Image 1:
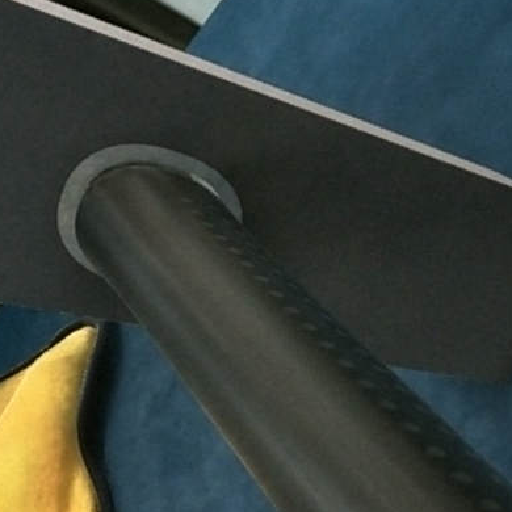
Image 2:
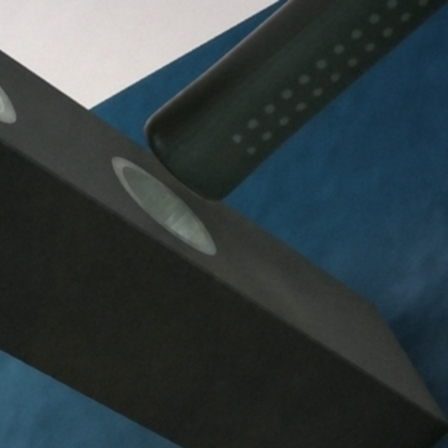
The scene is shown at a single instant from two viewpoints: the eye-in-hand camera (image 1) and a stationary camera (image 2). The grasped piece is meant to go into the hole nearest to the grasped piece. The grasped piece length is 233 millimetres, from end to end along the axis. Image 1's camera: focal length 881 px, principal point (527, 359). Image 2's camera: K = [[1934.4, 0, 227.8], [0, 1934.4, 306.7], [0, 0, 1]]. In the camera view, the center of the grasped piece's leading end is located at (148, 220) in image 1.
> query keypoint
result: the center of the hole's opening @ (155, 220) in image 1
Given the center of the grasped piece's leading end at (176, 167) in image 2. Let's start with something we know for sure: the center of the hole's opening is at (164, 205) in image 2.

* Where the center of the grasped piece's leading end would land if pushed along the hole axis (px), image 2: (150, 193)
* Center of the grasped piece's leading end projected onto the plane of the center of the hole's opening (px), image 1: (135, 206)
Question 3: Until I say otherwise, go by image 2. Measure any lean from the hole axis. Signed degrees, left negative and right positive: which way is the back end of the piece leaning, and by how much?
+4°
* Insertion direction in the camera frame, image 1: [-0.58, -0.41, 0.70]
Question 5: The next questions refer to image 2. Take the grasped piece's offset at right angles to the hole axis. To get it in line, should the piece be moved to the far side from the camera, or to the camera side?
To the far side from the camera, 1.2 mm.
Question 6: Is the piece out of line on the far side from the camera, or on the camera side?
On the camera side, 1.2 mm.
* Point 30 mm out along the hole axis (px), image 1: (213, 281)
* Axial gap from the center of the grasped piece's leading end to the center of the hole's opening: 8.0 mm
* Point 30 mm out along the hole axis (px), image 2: (264, 106)
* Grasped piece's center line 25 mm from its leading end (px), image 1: (204, 283)
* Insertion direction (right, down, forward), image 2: [-0.69, 0.67, 0.26]
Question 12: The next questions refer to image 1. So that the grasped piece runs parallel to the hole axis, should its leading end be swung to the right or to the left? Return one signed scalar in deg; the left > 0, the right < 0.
-1
